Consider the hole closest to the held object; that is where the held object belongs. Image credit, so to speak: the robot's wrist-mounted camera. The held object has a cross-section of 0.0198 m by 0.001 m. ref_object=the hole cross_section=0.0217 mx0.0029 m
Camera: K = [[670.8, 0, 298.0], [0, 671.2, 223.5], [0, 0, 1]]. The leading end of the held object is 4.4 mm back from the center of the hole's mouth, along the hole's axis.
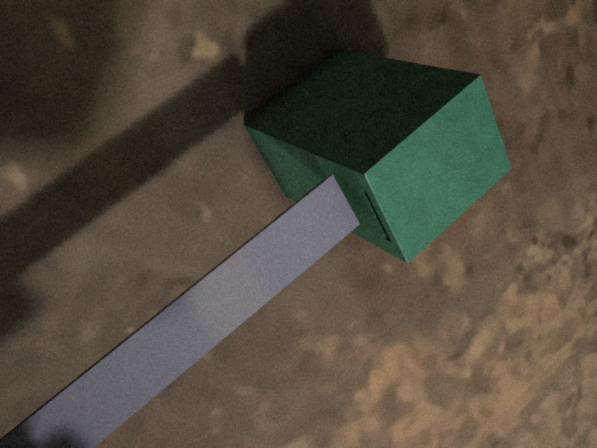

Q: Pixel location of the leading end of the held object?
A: (345, 199)

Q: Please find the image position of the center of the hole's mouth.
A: (376, 216)

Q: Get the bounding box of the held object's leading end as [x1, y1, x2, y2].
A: [331, 174, 360, 223]

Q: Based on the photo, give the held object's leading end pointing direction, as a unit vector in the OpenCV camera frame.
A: [0.75, -0.61, 0.25]

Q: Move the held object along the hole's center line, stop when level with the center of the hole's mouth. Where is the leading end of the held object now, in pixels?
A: (356, 190)

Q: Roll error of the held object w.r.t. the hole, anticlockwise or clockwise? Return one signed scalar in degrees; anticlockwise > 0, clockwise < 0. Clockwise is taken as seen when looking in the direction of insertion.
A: 5

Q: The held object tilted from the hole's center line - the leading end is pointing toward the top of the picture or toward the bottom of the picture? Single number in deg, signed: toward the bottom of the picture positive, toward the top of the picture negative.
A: 1

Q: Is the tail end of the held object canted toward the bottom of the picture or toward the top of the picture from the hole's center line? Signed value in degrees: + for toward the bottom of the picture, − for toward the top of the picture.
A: -1

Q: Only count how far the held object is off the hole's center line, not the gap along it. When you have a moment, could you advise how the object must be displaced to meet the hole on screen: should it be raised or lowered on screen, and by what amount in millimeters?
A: Lowered, 10.0 mm

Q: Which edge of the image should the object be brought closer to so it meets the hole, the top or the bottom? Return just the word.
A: bottom
